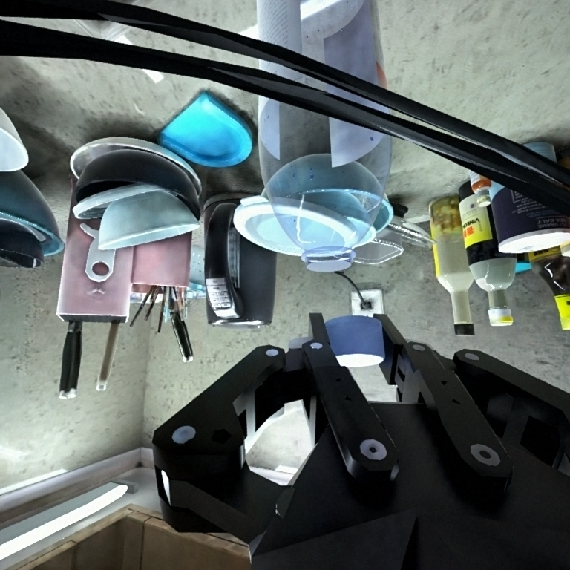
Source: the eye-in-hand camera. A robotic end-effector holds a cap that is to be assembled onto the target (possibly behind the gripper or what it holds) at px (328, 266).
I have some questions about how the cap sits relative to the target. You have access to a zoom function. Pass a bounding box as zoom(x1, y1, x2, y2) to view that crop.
zoom(280, 220, 450, 390)
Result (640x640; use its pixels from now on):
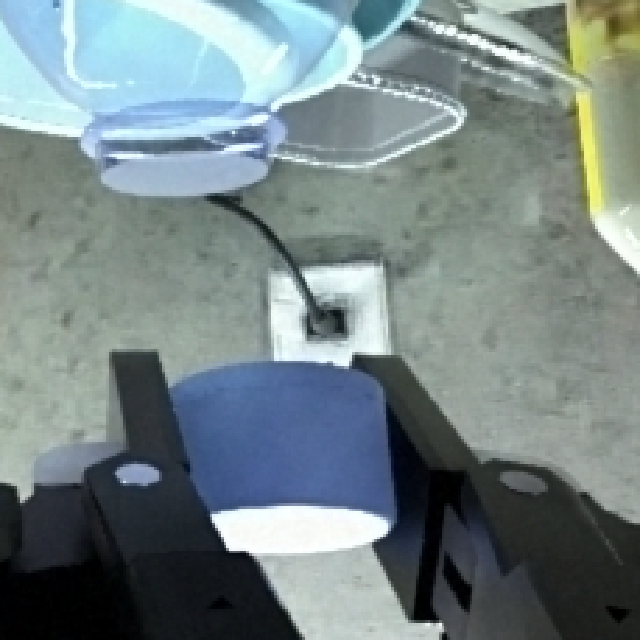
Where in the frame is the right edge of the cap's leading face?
(383, 393)
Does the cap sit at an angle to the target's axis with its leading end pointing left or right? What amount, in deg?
left, 1°
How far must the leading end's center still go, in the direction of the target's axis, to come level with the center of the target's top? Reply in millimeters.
33 mm
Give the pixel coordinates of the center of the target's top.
(183, 175)
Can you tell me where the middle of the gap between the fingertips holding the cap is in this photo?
(247, 410)
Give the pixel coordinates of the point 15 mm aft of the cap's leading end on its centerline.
(279, 505)
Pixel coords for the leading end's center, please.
(270, 398)
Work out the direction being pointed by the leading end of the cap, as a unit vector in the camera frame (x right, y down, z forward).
[0.02, -0.89, 0.45]
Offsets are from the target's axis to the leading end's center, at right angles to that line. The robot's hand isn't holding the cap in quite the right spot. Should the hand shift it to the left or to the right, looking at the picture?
It should shift it to the left.
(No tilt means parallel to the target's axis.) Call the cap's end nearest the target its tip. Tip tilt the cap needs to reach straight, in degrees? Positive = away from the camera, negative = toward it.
-15°
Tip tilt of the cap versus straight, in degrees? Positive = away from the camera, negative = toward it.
+15°
